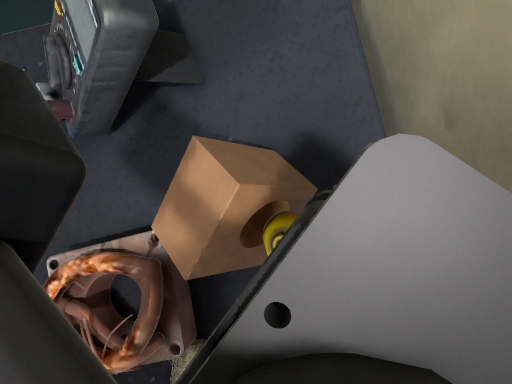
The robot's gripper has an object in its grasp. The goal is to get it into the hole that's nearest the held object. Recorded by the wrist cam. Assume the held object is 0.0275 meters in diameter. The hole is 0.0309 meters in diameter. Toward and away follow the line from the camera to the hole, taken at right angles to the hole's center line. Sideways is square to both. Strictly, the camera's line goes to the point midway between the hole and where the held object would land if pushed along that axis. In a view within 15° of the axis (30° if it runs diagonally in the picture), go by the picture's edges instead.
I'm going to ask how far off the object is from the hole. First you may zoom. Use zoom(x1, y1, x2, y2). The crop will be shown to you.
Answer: zoom(220, 170, 320, 270)
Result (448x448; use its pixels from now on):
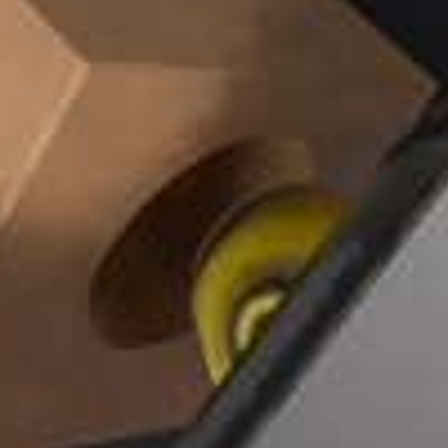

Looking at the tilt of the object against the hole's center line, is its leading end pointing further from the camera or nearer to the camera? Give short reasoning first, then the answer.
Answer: If it were straight, the object would be seen about 63° from end-on
It's seen about 70° from end-on
Its rear end leans 70 - 63 = 7° further from the camera, so its leading end points nearer to the camera
So: Nearer

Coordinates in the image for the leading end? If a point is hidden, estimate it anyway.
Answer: [234, 231]

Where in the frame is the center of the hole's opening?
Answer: [203, 245]

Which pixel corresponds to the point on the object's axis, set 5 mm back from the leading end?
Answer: [266, 262]

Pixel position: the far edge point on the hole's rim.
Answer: [246, 289]

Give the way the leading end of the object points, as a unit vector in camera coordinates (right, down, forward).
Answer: [-0.67, -0.60, 0.43]

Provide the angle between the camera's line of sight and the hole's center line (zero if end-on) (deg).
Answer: 62

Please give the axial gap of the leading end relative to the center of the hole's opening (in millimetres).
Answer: 3.0

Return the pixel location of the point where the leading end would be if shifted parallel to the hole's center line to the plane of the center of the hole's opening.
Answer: [217, 214]

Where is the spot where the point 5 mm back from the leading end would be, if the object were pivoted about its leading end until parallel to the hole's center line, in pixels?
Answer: [263, 262]
